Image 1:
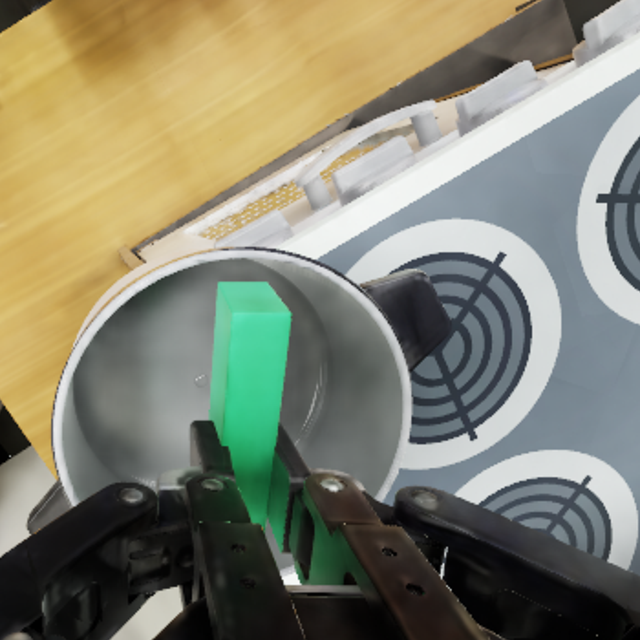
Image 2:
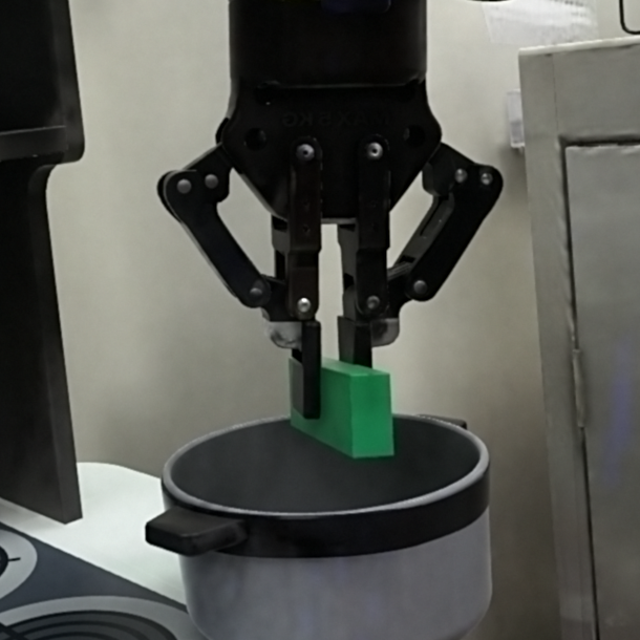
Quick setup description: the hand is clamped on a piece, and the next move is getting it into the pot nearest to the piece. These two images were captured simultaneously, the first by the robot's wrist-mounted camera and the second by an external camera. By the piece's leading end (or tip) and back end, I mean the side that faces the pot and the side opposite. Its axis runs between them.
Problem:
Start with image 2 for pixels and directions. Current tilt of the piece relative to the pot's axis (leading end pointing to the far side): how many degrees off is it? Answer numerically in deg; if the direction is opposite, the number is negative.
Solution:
-9
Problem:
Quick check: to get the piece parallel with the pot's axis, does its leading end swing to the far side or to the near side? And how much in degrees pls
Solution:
Far side, 9°
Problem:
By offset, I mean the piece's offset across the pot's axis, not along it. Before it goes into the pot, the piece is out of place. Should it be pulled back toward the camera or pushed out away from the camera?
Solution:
Pushed out
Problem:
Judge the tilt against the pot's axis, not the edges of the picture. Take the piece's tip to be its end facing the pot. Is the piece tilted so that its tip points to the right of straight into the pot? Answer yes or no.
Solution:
no
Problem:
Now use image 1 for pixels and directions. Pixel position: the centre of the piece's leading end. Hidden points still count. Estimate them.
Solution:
[231, 417]
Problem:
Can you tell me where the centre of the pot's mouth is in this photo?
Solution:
[237, 432]
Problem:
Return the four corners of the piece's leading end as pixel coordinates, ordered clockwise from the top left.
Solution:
[217, 281], [268, 281], [242, 529], [201, 529]
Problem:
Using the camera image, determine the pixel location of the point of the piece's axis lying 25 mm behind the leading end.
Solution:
[245, 461]
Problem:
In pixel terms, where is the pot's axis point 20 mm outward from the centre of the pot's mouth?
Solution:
[254, 458]
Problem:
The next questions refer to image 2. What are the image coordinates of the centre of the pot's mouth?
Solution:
[321, 456]
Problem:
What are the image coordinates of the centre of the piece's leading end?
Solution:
[337, 439]
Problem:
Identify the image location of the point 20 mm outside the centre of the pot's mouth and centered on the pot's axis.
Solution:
[315, 406]
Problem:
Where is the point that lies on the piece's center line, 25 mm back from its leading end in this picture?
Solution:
[333, 373]
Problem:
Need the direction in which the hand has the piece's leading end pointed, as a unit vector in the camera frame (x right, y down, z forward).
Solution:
[0.04, 1.00, -0.08]
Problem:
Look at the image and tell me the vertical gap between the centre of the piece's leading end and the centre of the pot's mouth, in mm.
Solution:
8.6 mm
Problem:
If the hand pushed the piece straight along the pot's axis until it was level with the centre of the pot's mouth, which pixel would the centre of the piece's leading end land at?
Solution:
[339, 461]
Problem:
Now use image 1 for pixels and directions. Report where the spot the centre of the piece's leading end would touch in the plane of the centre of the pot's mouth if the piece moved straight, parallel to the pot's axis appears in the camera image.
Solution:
[224, 407]
